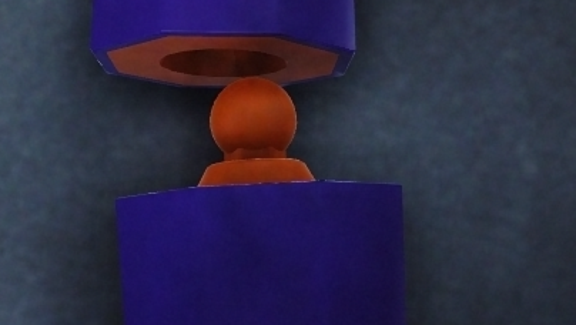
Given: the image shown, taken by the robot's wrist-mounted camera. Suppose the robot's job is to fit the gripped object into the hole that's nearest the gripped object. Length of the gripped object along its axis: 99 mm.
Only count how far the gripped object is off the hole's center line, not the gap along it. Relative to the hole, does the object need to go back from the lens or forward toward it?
Back from the lens, 7 mm.

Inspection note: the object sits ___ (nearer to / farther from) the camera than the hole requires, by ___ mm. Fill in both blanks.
Nearer to, 7 mm

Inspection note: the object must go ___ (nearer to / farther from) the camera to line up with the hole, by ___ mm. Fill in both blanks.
Farther from, 7 mm

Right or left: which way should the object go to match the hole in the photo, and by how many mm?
Left, 4 mm

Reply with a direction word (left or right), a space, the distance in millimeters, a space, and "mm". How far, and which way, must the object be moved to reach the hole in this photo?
left 4 mm

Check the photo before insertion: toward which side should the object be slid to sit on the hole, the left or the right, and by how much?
The left, 4 mm

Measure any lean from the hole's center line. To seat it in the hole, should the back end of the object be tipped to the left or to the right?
left
